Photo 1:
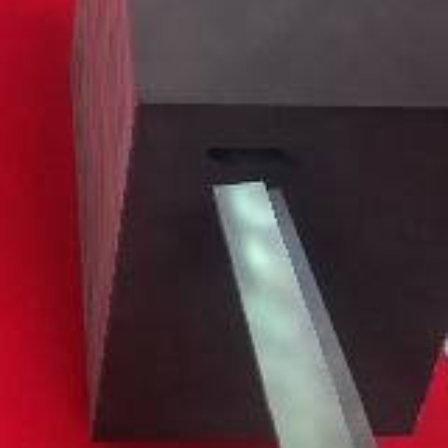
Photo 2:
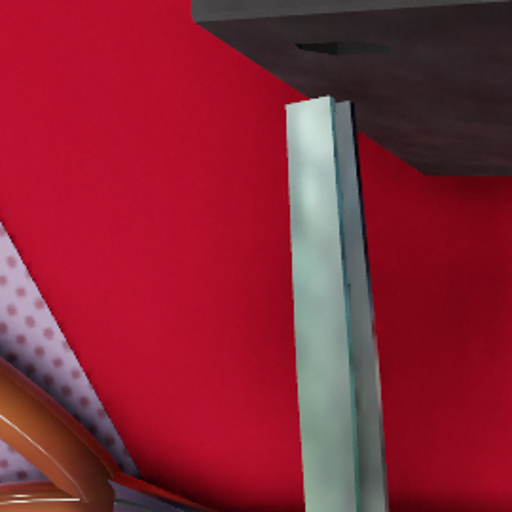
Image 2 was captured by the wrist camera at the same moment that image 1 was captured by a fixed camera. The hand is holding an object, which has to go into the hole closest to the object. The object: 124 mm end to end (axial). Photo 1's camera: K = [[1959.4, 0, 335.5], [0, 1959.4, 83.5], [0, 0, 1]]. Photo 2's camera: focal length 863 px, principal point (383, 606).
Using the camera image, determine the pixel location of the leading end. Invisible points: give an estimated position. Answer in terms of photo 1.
(245, 188)
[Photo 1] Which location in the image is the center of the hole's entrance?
(256, 159)
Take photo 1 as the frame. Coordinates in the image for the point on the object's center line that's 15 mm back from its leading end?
(285, 314)
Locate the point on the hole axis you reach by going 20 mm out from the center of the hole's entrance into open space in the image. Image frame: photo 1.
(279, 319)
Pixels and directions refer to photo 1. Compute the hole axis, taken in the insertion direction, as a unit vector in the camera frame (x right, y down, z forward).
[-0.13, -0.72, 0.68]
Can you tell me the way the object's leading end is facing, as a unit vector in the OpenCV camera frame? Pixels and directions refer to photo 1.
[-0.28, -0.75, 0.60]
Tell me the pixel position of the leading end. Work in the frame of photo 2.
(319, 100)
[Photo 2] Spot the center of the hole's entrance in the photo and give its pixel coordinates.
(346, 48)
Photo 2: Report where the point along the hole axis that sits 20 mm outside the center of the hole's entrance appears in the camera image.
(327, 263)
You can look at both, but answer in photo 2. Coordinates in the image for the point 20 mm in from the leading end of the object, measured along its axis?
(333, 311)
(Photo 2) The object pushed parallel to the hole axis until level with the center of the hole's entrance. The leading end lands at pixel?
(324, 44)
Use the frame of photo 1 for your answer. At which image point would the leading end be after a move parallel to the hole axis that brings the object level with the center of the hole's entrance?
(240, 150)
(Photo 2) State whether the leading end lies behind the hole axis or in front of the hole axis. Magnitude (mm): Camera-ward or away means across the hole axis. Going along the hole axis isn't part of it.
0.2 mm in front
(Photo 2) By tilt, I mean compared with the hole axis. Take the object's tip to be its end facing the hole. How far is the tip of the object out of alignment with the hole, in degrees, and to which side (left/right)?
9 degrees, left
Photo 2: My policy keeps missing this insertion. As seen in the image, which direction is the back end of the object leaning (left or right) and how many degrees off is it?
Right, 9 degrees
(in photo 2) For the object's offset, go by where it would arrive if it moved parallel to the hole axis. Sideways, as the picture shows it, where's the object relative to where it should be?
Too far left
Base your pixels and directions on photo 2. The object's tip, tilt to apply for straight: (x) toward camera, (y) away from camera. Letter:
x
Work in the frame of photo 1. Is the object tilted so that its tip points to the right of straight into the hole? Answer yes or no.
no
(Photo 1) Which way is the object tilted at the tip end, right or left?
Left
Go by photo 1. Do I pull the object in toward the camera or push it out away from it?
Push it out away from the camera, 1.7 mm.
